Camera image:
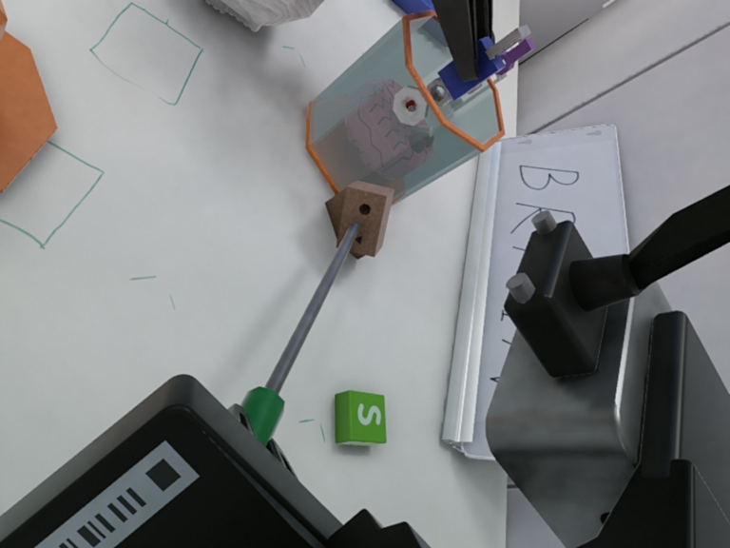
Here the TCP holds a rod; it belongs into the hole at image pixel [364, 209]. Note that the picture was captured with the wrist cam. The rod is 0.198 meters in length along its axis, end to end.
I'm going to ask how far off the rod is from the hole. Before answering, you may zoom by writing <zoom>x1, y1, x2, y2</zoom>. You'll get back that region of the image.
<zoom>310, 190, 410, 290</zoom>
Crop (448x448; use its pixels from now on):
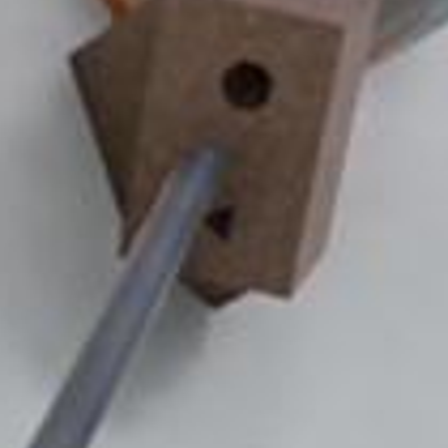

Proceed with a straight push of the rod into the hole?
No. Tilt the rod's tail end 15° toward the top of the picture, pivoting on its leading end. Shift the rod 4.7 mm to the right and 8.6 mm toward the top of the picture. Then guide it straight in.
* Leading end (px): [212, 145]
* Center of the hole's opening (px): [246, 85]
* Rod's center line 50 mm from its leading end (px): [120, 327]
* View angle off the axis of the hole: 16°
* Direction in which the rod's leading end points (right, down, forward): [0.21, -0.52, 0.82]
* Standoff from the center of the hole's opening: 0.6 mm
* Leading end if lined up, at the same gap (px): [245, 86]
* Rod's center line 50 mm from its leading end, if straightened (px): [117, 230]
